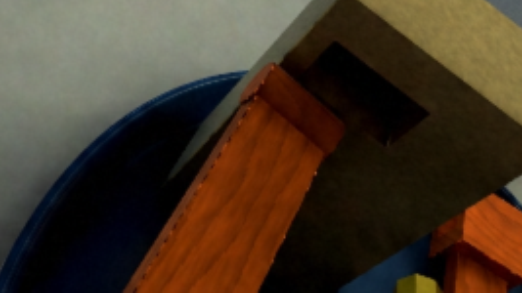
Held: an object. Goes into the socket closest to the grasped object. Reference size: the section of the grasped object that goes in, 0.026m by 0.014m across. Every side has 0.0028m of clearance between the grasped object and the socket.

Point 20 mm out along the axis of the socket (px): x=340, y=149
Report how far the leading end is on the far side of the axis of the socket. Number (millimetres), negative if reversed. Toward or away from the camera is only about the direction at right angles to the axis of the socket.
+7.1
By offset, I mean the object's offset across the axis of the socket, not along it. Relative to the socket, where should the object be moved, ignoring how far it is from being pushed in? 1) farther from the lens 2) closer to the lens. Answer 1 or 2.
2
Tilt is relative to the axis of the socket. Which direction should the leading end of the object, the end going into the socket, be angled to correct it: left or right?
left
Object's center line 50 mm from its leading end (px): x=213, y=254
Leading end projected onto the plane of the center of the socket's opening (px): x=305, y=89
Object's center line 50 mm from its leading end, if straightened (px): x=226, y=244
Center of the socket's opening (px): x=361, y=95
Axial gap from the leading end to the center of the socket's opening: 2.2 mm
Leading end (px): x=302, y=94
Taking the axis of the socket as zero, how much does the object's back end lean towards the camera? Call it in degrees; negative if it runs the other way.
-8
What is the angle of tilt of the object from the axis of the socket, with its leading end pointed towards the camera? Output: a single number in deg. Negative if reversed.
+8
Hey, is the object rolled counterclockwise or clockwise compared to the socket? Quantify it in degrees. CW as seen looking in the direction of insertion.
Clockwise, 6 deg
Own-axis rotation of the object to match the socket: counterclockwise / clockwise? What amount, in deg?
Counterclockwise, 6 deg
